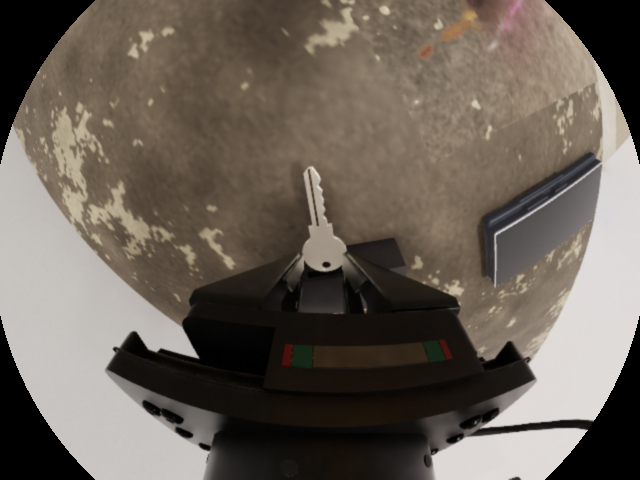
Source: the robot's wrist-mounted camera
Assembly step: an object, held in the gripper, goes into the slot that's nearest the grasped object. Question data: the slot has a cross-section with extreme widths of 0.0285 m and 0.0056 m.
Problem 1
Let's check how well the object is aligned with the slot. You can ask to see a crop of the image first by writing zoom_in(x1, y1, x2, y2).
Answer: zoom_in(250, 140, 450, 340)
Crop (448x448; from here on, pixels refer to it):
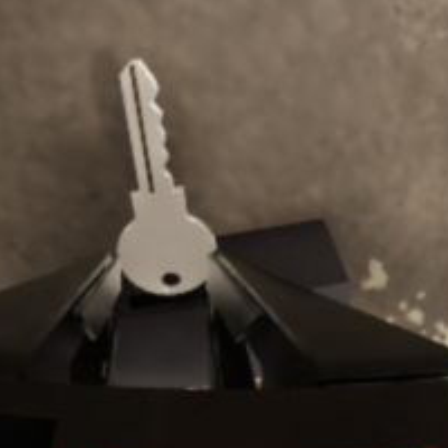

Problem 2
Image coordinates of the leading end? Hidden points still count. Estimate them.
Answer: (173, 293)

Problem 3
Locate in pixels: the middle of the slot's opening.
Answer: (175, 296)

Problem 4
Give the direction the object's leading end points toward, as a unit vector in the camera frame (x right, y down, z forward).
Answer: [0.15, 0.86, 0.49]

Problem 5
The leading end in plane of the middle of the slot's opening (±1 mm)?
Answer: no

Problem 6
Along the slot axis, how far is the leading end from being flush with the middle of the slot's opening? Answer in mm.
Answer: 8.2 mm

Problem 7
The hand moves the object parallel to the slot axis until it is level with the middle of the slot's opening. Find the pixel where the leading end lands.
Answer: (179, 314)

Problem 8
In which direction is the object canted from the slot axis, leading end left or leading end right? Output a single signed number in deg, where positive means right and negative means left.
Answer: -4

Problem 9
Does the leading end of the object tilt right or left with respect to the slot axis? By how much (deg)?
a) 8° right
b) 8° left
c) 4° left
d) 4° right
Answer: c

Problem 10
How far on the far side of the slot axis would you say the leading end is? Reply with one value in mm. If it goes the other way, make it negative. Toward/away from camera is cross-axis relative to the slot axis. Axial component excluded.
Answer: -7.4

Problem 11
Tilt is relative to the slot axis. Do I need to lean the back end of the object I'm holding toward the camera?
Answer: Yes.

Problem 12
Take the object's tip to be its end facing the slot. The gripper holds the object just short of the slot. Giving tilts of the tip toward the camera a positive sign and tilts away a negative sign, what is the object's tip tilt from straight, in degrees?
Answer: +6°

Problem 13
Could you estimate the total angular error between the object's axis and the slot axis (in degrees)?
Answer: 7°
